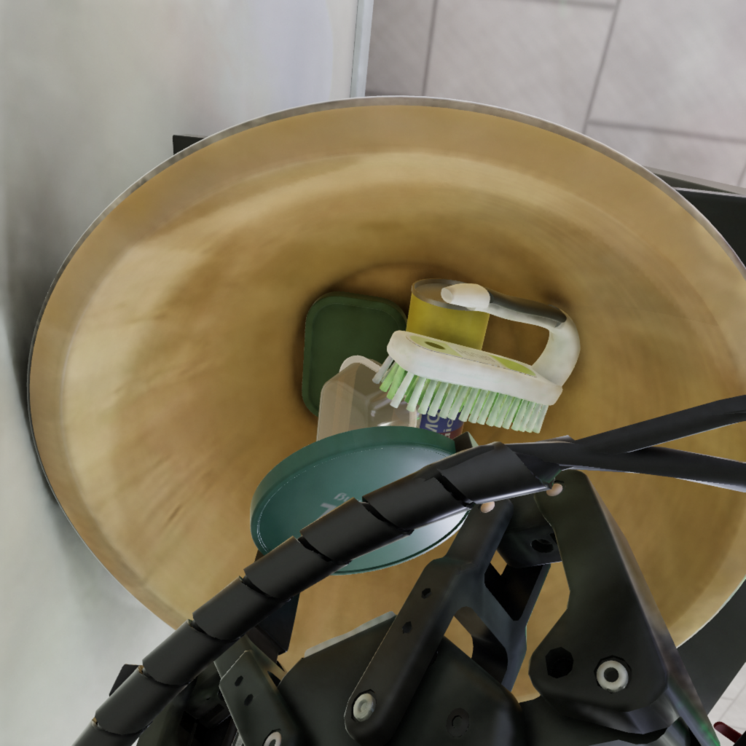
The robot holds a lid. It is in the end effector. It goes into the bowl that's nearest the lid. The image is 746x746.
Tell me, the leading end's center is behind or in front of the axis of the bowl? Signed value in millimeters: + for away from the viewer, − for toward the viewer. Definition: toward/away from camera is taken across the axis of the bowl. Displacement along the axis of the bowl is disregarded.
-18.6

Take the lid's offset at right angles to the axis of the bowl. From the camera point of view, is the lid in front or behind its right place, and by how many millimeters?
In front, 18.6 mm

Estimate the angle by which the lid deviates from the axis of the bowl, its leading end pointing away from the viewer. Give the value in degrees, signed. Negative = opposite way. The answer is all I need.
-14

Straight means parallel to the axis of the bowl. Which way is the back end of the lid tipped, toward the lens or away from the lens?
Away from the lens

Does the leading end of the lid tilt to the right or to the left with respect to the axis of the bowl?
left

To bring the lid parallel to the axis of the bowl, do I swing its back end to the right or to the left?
left

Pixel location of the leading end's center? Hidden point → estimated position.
(365, 501)

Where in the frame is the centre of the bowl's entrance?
(380, 505)

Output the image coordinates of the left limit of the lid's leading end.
(250, 514)

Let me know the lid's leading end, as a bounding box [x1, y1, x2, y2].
[249, 425, 473, 559]

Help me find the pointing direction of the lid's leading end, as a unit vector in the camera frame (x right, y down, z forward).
[-0.19, -0.67, 0.72]

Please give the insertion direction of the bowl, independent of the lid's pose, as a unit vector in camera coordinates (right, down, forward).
[0.12, -0.45, 0.89]

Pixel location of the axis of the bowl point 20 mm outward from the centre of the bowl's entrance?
(374, 539)

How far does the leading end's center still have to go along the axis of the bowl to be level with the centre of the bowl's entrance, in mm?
19.8 mm

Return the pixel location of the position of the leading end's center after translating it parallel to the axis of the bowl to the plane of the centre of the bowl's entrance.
(372, 470)
